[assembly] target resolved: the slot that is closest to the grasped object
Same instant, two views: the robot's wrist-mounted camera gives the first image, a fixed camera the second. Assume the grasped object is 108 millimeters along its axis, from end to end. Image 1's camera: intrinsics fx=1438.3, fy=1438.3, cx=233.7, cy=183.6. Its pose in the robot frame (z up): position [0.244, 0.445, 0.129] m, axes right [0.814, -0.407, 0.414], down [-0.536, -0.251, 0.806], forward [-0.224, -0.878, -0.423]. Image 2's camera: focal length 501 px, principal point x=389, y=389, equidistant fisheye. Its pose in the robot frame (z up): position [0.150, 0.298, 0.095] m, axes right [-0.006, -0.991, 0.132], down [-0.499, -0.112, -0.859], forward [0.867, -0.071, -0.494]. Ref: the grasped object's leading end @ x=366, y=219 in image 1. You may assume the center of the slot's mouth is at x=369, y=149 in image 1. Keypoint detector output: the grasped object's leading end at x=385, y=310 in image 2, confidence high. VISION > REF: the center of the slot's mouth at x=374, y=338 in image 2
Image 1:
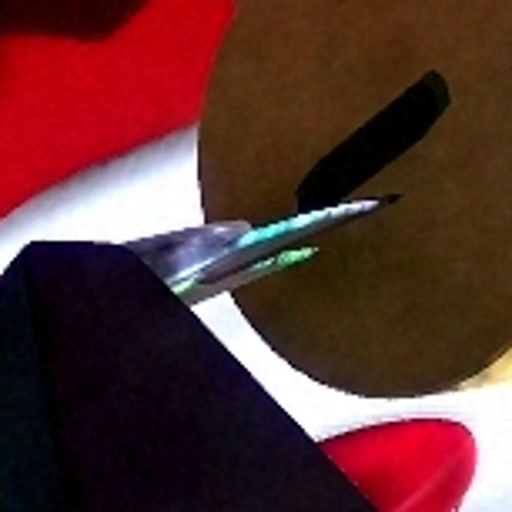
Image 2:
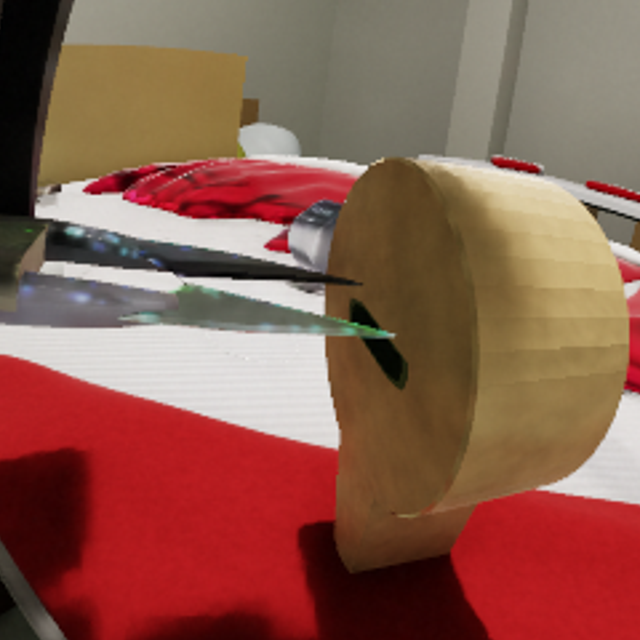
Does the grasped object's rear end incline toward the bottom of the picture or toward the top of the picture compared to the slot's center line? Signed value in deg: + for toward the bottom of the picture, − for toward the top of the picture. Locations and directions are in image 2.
-9.3
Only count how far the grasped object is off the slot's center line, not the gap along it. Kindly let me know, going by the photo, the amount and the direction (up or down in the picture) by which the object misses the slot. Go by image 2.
Up, 4 mm
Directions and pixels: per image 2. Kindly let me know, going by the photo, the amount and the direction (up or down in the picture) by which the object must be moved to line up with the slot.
Down, 4 mm
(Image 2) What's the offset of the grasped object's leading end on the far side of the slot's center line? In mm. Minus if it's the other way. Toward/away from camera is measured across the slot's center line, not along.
-7
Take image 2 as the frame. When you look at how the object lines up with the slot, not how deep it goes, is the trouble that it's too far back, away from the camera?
No
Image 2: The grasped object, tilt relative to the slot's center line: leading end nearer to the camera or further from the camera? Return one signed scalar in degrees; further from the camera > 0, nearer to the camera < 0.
7.9
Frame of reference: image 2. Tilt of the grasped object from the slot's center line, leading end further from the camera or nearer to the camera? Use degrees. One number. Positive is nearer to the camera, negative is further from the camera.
-7.9
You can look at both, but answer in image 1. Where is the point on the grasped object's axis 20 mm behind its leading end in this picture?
x=259, y=256
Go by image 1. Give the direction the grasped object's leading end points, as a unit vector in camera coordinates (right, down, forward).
[0.62, -0.17, 0.76]
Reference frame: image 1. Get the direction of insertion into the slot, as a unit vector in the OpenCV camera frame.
[0.69, 0.03, 0.72]
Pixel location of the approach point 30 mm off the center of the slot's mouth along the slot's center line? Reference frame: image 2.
x=180, y=351
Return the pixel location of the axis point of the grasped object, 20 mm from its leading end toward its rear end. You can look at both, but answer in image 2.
x=251, y=289
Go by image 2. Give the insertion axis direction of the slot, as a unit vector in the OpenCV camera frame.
[0.91, -0.09, 0.40]
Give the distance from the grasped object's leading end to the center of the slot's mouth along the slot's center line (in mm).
1
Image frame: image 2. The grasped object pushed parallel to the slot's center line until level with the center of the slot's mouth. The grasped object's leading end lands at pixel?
x=390, y=309
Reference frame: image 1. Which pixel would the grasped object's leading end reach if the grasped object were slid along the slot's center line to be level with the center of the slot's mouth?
x=371, y=219
